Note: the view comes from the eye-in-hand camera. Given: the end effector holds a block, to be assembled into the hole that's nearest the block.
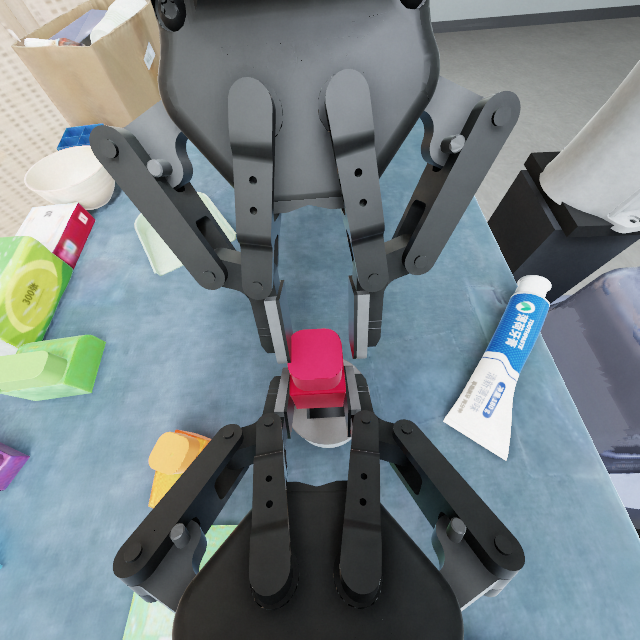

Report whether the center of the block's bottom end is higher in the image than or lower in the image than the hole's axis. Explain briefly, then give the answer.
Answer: Bottom at (319, 384), hole at (326, 396)
Gap along the axis ≈ 48.4 mm
Pushed straight in, it lands at (321, 399)
Its miss has a component of 2.7 px down in the image
Scale that way ≈ 1.18 px/mm
Offset = 2.7 / 1.18 = 2.3 mm
Answer: lower

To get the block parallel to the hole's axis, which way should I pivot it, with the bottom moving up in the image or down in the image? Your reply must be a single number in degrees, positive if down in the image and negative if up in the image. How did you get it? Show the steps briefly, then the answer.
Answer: Bottom at (319, 384)
50 mm back along its center line: (315, 358)
If it were straight, that would be at (314, 361)
The difference has a component of 2.8 px up in the image
At about 1.78 px/mm, that's 2.8 / 1.78 = 1.6 mm
Its back end leans asin(1.6 / 50) = 2° that way, so its bottom points down in the image
Answer: -2

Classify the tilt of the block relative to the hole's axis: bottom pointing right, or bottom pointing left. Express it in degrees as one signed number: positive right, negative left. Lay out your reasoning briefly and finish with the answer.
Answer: Bottom at (319, 384)
50 mm back along its center line: (315, 358)
If it were straight, that would be at (314, 361)
The difference has a component of 0.9 px right
At about 1.86 px/mm, that's 0.9 / 1.86 = 0.5 mm
Its back end leans asin(0.5 / 50) = 1° that way, so its bottom points left
Answer: -1

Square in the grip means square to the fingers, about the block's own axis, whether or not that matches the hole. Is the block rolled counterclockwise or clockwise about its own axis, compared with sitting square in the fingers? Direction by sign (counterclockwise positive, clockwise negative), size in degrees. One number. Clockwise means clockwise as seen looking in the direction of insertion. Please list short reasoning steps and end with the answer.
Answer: Across its bottom, its midline runs from (296, 386) to (341, 383)
Square in the fingers, that would run from (296, 385) to (341, 384)
So it's rolled about 1° counterclockwise
Answer: 1

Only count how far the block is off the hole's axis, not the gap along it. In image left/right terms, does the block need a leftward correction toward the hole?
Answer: No

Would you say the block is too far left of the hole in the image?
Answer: Yes

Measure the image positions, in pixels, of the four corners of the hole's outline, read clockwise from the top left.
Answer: (305, 378), (344, 375), (348, 416), (306, 418)

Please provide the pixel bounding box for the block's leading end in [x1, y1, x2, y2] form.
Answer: [296, 362, 343, 409]

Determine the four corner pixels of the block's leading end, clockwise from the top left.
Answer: (296, 364), (339, 362), (343, 406), (296, 409)

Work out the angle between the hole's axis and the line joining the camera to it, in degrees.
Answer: 12°

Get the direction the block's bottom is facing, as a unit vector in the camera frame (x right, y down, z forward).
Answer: [0.04, 0.50, 0.87]

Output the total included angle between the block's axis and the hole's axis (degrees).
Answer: 2°
